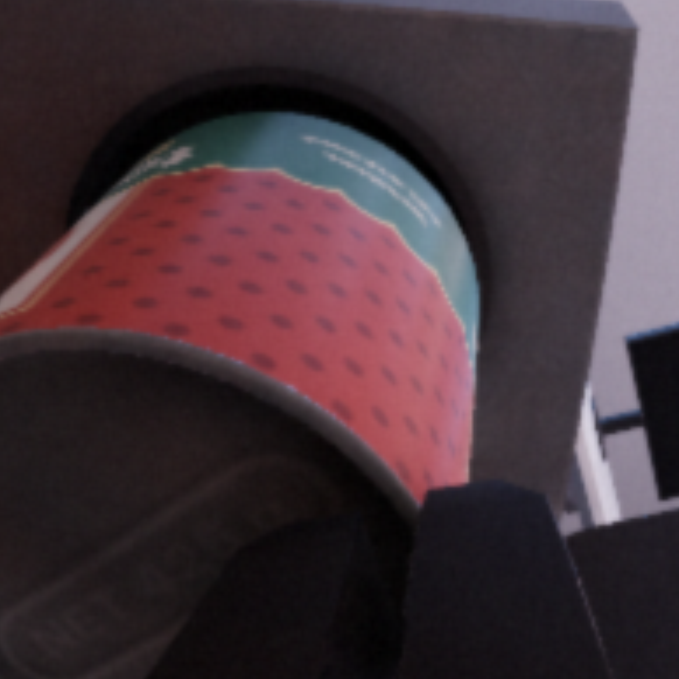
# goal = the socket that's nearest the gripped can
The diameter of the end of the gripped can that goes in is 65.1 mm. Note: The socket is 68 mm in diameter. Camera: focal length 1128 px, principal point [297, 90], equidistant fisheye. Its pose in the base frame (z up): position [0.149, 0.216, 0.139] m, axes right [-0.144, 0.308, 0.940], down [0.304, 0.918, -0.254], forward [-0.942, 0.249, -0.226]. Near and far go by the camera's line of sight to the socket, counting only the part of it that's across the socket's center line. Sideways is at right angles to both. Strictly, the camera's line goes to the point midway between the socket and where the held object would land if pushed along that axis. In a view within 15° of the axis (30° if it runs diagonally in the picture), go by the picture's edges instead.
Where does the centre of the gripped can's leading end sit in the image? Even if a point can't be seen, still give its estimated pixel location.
[280, 301]
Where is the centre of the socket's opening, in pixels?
[271, 280]
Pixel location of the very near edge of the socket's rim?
[347, 102]
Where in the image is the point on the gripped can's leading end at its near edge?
[356, 128]
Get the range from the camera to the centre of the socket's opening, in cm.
19.1 cm
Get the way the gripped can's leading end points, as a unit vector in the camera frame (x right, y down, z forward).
[0.17, -0.23, 0.96]
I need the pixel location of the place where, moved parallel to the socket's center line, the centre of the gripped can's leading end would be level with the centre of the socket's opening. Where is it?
[285, 289]
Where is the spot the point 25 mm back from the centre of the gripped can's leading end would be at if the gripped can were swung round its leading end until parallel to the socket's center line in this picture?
[249, 374]
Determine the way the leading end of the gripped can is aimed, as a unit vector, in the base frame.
[-1.00, 0.08, 0.00]
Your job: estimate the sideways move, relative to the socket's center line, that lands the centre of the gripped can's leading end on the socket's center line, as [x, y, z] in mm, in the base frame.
[-0.1, -2.2, -1.9]
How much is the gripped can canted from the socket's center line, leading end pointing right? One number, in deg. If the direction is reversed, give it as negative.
1
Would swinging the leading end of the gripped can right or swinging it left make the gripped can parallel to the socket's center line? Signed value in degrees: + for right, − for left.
-1
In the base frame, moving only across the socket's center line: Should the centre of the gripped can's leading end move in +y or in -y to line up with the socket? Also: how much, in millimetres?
2.2 mm -y
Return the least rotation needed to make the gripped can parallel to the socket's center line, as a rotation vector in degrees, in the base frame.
[0, 0, 1]
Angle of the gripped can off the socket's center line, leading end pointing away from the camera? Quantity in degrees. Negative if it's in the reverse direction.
1
